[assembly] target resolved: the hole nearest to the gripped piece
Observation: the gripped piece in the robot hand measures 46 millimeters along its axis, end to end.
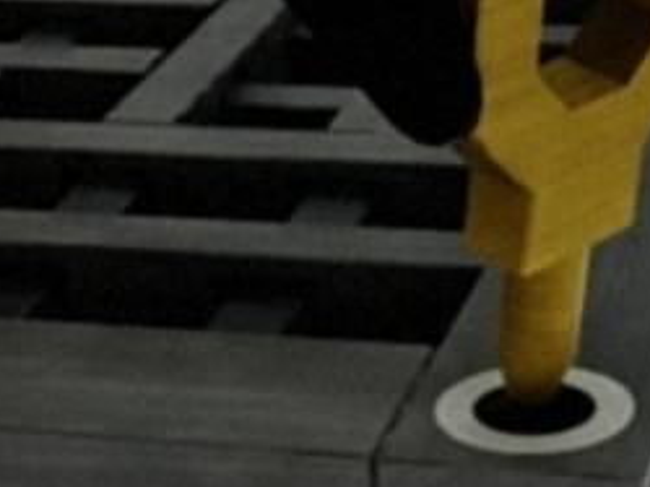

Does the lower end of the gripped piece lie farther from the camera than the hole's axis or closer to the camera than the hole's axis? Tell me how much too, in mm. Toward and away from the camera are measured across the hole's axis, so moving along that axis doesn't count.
Closer, 1 mm
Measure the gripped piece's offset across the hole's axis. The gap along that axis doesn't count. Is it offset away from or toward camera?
Toward
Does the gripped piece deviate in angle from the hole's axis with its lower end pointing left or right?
Left
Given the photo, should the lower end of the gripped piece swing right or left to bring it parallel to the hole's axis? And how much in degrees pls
Right, 6°
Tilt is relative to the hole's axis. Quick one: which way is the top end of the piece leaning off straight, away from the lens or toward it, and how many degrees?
Toward the lens, 7°
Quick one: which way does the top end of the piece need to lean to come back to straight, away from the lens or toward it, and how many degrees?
Away from the lens, 7°
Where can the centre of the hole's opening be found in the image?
[534, 408]
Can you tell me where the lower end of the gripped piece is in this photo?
[530, 394]
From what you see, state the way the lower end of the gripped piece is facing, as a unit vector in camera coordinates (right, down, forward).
[-0.05, 0.81, 0.59]
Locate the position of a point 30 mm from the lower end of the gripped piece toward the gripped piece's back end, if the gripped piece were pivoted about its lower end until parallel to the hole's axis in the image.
[522, 2]
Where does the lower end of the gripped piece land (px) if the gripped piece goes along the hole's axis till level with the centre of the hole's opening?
[530, 413]
